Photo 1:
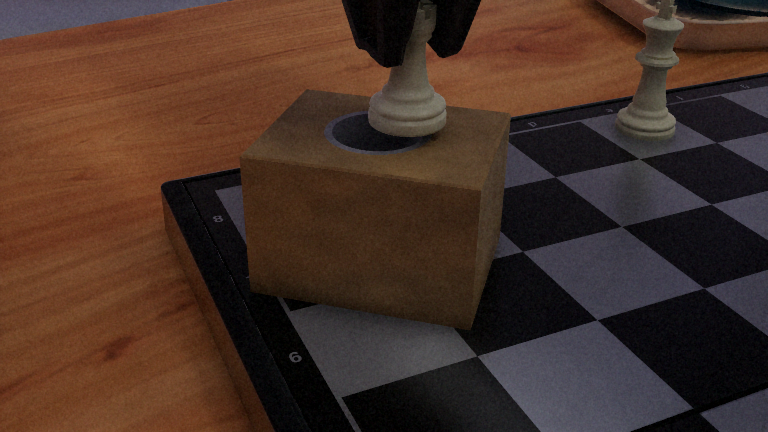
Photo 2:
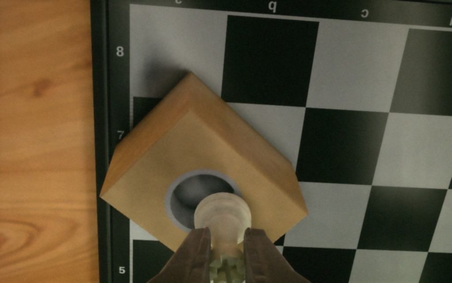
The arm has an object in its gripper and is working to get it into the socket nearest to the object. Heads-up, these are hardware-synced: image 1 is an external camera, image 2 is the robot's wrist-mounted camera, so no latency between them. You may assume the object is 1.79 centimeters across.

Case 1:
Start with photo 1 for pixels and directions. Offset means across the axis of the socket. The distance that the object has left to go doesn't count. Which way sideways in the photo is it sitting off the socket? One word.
right
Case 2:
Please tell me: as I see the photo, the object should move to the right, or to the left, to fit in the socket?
To the left
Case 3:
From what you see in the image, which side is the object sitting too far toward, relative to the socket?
The right
